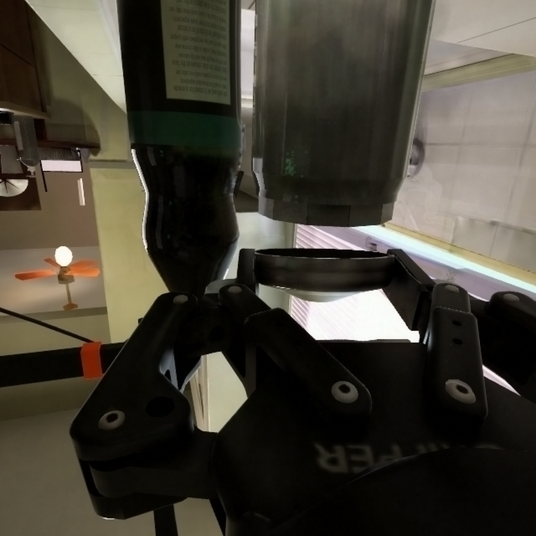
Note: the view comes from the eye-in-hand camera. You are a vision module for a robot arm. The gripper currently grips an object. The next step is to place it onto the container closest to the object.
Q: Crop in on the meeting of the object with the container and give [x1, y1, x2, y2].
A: [160, 80, 410, 330]
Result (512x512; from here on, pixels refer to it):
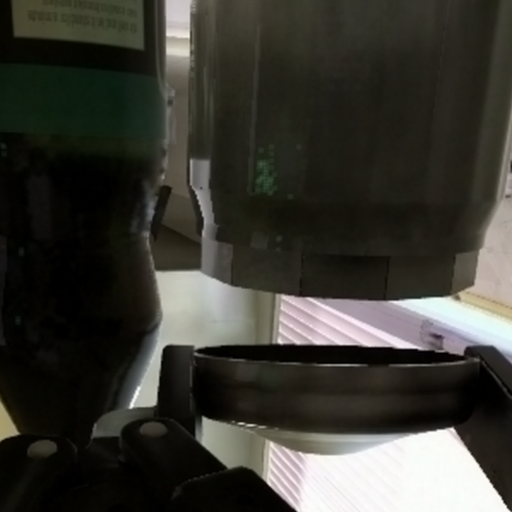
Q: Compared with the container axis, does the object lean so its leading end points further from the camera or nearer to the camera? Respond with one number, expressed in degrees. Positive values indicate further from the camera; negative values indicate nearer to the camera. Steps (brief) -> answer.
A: Leading end at (327, 352)
20 mm back along its center line: (325, 436)
If it were straight, that would be at (320, 431)
The difference has a component of 6.6 px nearer to the camera
At about 1.59 px/mm, that's 6.6 / 1.59 = 4.2 mm
Its rear end leans asin(4.2 / 20) = 12° that way, so its leading end points further from the camera
Final answer: 12
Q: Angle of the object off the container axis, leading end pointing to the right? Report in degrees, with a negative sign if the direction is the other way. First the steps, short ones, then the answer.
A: Leading end at (327, 352)
20 mm back along its center line: (325, 436)
If it were straight, that would be at (320, 431)
The difference has a component of 4.8 px to the right
At about 4.18 px/mm, that's 4.8 / 4.18 = 1.1 mm
Its rear end leans asin(1.1 / 20) = 3° that way, so its leading end points to the left
Final answer: -3
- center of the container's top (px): (333, 274)
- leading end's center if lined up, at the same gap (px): (326, 349)
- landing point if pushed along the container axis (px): (334, 276)
